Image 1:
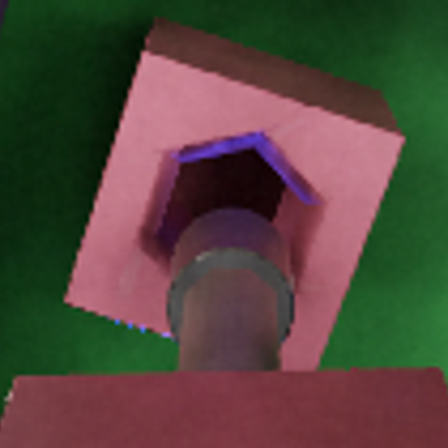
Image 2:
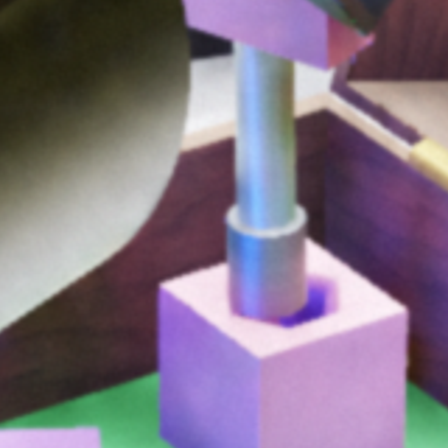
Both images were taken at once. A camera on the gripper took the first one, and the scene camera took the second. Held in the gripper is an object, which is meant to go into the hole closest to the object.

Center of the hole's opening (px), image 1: (230, 223)
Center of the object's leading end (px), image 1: (231, 264)
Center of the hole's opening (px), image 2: (282, 296)
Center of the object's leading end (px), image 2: (267, 300)
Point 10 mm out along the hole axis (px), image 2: (283, 235)
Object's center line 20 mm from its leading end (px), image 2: (265, 178)
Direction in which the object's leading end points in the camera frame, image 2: [0.00, 0.85, 0.52]
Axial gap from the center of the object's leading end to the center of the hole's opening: 1.0 mm
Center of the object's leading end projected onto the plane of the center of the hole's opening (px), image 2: (267, 306)
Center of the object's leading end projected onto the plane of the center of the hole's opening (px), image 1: (231, 261)
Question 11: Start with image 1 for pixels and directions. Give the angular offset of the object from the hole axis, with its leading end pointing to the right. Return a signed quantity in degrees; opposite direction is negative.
0.3
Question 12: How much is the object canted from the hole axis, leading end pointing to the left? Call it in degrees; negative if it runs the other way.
-0.3
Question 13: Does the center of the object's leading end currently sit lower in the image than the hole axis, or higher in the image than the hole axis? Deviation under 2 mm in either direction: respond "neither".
Lower
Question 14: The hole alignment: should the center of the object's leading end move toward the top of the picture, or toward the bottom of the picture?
Up
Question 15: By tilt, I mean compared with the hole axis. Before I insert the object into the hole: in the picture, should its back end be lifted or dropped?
Lifted
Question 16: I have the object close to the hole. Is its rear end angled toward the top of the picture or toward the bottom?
Bottom
